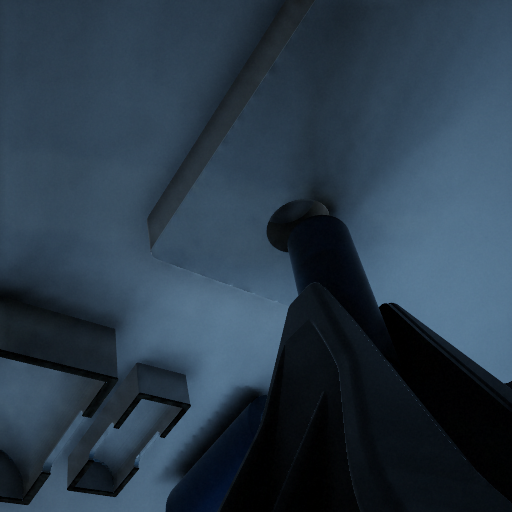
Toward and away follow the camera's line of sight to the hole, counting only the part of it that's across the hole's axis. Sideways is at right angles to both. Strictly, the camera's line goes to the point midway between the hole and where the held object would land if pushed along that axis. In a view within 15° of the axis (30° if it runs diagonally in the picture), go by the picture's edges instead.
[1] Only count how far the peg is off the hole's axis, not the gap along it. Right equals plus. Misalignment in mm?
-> 3.1 mm

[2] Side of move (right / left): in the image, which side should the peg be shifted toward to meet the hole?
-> Left

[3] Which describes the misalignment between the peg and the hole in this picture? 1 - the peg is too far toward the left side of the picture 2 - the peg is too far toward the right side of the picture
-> 2

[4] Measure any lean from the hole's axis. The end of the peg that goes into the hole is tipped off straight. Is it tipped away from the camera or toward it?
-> away

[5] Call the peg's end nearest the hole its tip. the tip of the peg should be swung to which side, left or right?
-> left
